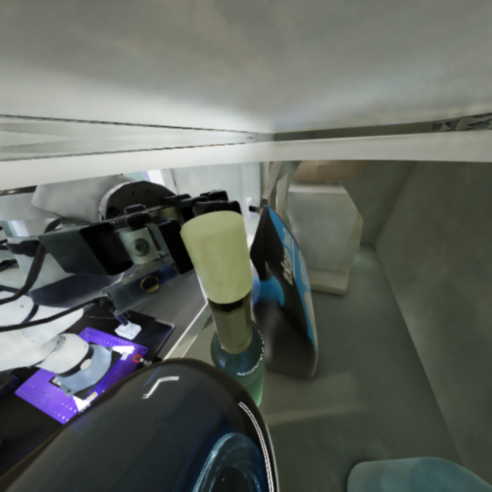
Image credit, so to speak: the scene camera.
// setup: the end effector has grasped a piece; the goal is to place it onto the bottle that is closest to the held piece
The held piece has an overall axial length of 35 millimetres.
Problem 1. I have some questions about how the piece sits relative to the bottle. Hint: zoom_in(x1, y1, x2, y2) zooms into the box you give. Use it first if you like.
zoom_in(140, 180, 290, 330)
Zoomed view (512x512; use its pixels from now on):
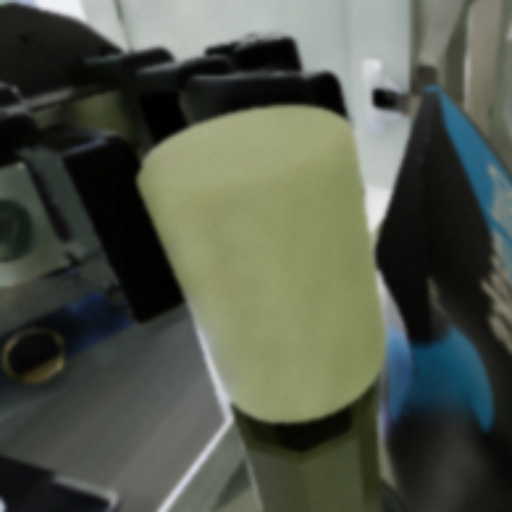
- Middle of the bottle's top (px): (302, 396)
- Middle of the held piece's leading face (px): (305, 355)
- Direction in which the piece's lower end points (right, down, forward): [0.13, 0.85, 0.52]
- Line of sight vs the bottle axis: 39.7°
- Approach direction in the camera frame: [0.05, 0.83, 0.55]
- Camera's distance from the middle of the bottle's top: 8.0 cm
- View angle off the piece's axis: 46.6°
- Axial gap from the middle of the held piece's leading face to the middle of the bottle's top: 3.0 mm
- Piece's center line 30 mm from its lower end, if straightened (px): (276, 176)
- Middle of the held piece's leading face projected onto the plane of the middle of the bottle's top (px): (307, 369)

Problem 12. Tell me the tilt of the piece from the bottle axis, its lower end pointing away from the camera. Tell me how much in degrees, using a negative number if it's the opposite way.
-3.0

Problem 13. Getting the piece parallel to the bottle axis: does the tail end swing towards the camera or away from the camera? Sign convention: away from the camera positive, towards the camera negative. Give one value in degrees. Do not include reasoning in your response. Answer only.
-3.0

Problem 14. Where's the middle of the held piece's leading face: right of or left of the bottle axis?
Right

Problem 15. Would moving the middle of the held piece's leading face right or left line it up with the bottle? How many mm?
Left, 1.3 mm

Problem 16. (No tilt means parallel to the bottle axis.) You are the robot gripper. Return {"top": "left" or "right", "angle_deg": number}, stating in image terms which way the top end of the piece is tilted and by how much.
{"top": "left", "angle_deg": 3.9}

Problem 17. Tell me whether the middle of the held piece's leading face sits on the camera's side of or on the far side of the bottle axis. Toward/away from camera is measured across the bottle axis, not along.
Far side

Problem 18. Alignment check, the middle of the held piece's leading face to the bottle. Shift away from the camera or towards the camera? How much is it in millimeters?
Towards, 4.7 mm
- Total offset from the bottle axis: 4.9 mm
